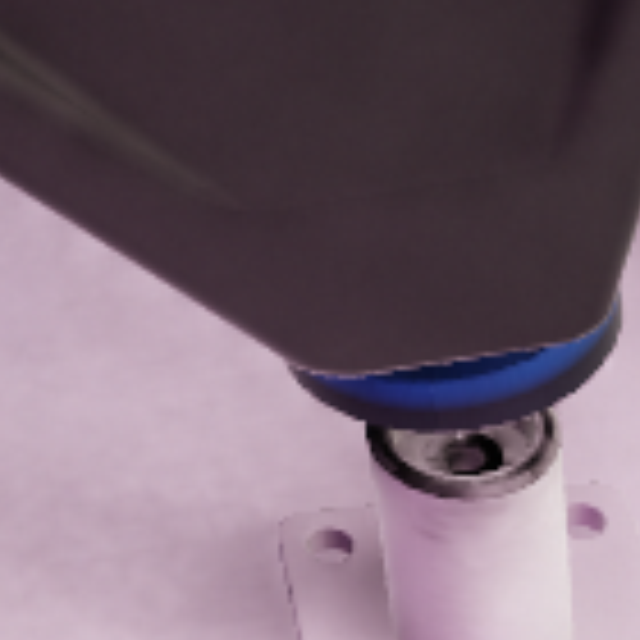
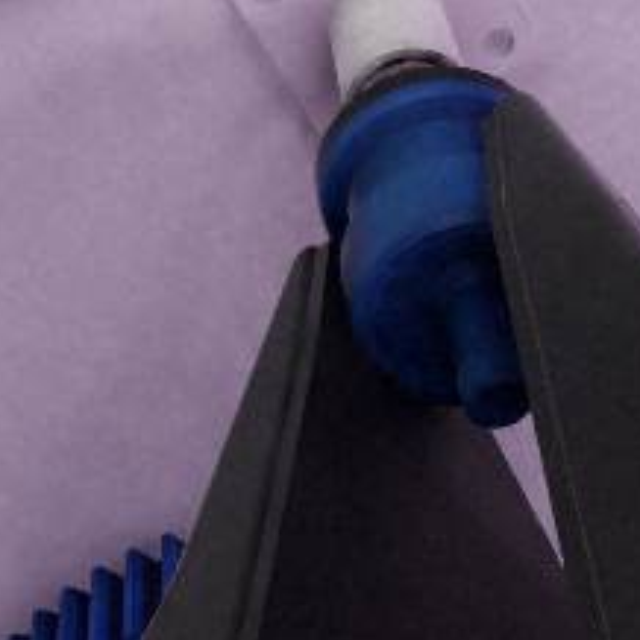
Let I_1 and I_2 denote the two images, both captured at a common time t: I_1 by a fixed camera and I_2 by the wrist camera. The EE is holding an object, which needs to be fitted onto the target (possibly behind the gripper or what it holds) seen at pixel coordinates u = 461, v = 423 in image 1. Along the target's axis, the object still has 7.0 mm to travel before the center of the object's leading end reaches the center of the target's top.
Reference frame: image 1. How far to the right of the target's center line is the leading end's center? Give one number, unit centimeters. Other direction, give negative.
-0.03
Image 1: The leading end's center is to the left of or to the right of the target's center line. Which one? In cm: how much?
left, 0.03 cm
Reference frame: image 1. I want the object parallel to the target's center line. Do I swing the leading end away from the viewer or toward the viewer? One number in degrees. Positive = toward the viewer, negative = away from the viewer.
-0.3
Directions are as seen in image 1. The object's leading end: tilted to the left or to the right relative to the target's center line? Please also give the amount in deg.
right, 5.1°
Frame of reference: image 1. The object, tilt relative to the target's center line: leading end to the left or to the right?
right
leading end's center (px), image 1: (444,322)
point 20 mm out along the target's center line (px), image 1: (428,95)
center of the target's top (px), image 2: (410,110)
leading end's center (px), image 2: (431,163)
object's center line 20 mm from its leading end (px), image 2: (493,378)
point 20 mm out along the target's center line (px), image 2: (455,276)
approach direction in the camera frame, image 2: [-0.14, -0.39, 0.91]
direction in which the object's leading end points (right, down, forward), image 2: [-0.16, -0.47, 0.87]
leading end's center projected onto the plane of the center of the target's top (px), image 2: (416,111)
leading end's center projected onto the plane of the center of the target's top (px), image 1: (455,429)
